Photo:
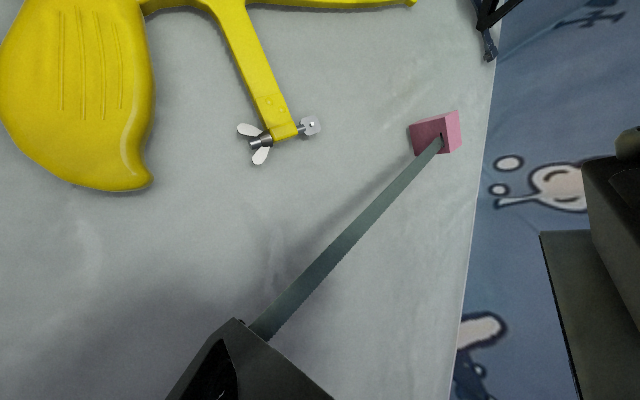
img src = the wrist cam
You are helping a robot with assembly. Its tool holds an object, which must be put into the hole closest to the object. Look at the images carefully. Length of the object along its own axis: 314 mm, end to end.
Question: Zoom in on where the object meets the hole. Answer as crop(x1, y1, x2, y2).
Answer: crop(360, 80, 460, 180)
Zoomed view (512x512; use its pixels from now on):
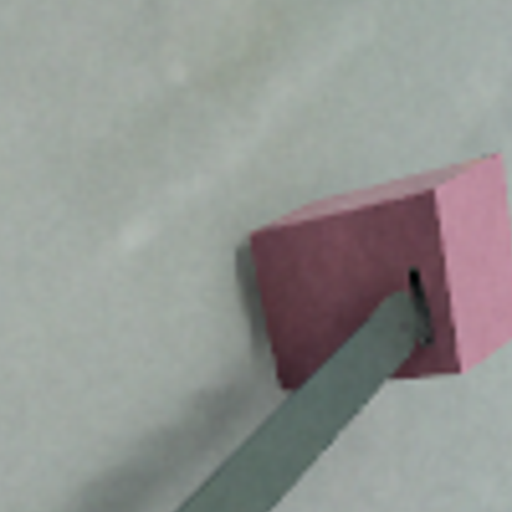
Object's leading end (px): [414, 312]
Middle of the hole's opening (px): [421, 306]
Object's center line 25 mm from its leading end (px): [356, 373]
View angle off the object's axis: 27 degrees
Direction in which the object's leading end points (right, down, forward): [0.68, -0.55, 0.49]
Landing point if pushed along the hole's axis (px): [422, 306]

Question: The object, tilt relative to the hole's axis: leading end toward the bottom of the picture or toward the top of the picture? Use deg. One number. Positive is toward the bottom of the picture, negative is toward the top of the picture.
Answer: -8

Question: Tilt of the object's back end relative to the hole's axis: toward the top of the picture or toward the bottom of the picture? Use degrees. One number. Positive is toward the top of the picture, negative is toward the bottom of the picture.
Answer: -8

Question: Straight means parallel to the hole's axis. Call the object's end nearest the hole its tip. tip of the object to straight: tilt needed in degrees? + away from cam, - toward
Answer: -4°

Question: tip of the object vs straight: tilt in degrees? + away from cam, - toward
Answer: +4°
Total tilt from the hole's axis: 9 degrees
